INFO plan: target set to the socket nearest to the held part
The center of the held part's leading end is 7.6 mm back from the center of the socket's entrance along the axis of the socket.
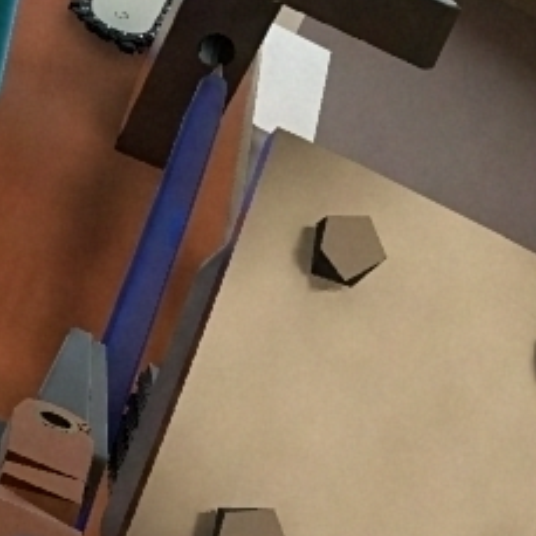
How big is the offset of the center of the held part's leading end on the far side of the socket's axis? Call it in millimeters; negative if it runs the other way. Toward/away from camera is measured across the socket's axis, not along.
0.0
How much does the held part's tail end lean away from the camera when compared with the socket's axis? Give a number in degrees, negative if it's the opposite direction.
12
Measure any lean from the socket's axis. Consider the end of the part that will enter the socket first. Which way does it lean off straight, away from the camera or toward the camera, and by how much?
Toward the camera, 12°
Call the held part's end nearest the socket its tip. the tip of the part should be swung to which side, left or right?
left
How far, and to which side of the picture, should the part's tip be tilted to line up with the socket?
4° to the left
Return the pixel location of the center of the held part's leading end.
(220, 65)
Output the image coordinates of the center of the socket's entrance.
(216, 50)
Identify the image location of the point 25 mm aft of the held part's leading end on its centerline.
(200, 129)
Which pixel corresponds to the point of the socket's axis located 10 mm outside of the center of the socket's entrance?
(213, 68)
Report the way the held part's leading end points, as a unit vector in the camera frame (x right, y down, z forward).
[0.27, -0.78, 0.57]
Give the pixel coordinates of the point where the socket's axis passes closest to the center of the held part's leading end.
(213, 63)
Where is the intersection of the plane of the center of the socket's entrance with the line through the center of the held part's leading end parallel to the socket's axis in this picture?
(222, 51)
